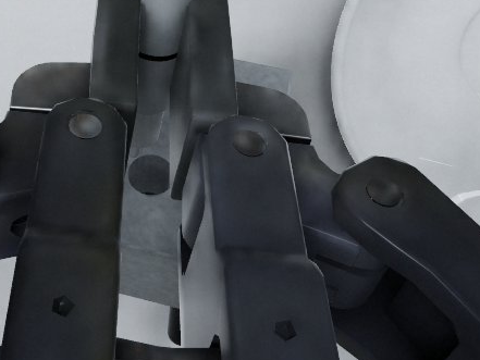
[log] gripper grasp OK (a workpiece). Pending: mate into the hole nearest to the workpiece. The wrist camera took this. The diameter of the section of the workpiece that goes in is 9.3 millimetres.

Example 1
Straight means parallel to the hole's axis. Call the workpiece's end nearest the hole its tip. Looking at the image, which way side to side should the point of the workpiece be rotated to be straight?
Right
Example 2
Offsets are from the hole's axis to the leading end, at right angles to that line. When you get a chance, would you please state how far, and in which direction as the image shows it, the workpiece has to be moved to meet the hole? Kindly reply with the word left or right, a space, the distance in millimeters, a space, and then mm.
right 4.4 mm
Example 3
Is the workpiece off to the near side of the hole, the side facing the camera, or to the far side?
far
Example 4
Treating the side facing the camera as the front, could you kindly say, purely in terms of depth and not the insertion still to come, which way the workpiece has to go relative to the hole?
Toward the front
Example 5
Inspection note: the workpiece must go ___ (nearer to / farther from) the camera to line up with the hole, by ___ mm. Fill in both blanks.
Nearer to, 0.6 mm
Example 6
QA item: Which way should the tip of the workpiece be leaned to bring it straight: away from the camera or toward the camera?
The tip should be leaned 10.4° away from the camera.
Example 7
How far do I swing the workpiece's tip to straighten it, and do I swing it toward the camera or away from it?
10.4°, away from the camera
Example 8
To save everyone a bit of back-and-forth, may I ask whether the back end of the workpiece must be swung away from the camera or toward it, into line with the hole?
Toward
